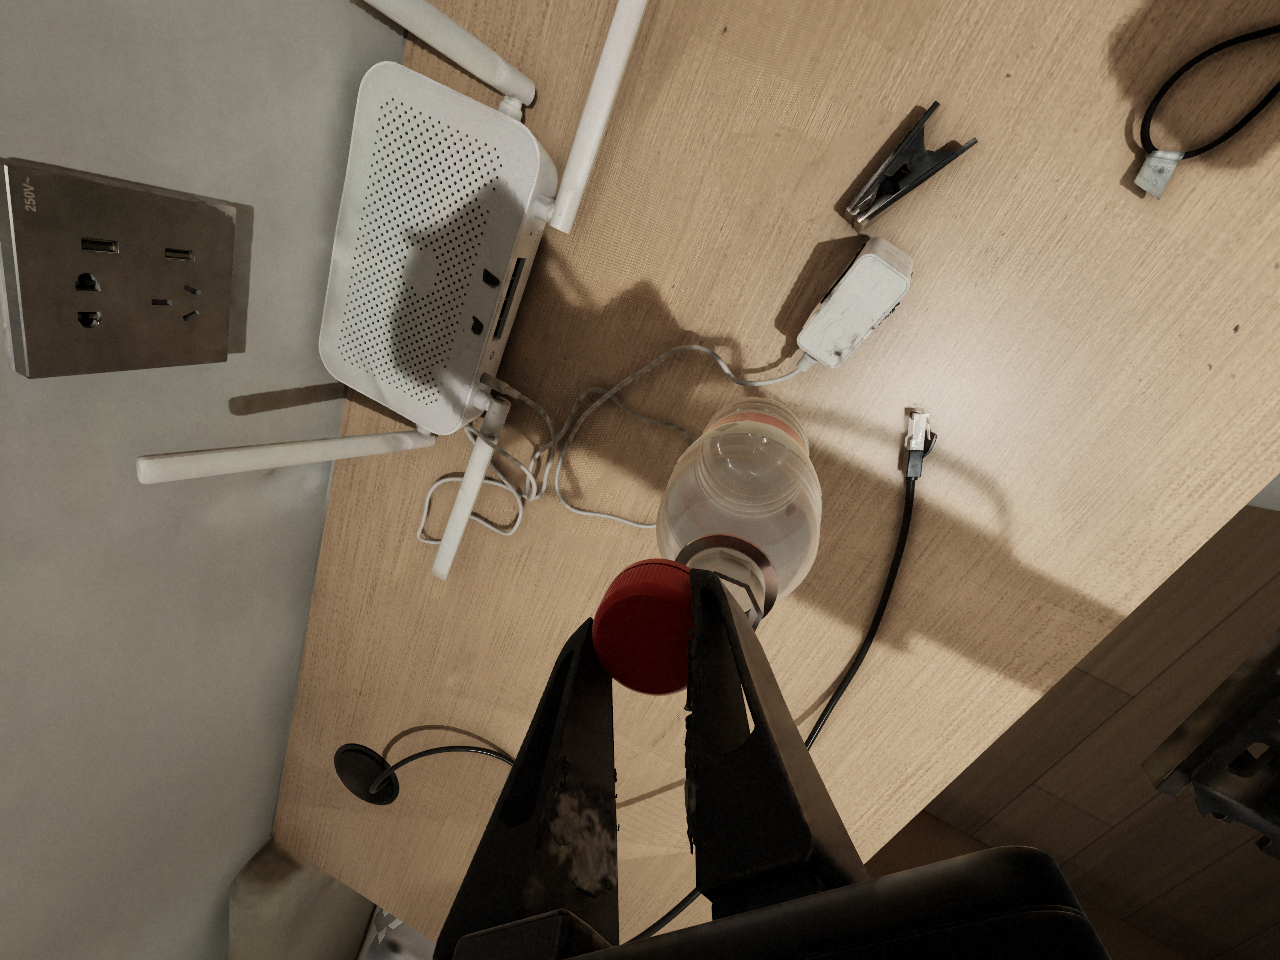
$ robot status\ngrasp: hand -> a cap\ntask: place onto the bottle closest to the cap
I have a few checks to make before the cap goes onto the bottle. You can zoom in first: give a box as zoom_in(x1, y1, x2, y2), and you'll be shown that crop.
zoom_in(560, 420, 880, 740)
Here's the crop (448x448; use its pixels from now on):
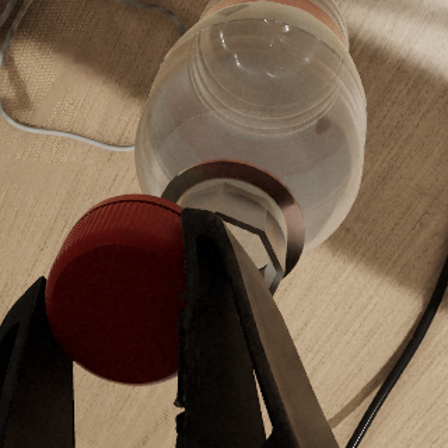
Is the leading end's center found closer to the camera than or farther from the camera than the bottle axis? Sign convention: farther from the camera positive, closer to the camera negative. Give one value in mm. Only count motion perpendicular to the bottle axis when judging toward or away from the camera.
-0.8
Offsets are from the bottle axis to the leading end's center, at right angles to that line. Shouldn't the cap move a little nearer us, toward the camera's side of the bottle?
No
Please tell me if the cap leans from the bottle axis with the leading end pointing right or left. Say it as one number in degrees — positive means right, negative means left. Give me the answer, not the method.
-2
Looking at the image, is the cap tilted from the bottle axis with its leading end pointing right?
no
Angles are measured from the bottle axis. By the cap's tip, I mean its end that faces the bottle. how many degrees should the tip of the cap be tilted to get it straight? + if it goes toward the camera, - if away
+6°
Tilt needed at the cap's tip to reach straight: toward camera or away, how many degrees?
Toward, 6°
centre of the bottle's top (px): (219, 268)
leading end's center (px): (141, 268)
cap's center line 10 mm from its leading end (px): (132, 294)
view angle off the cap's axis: 29°
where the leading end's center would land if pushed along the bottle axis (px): (152, 241)
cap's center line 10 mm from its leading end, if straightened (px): (128, 299)
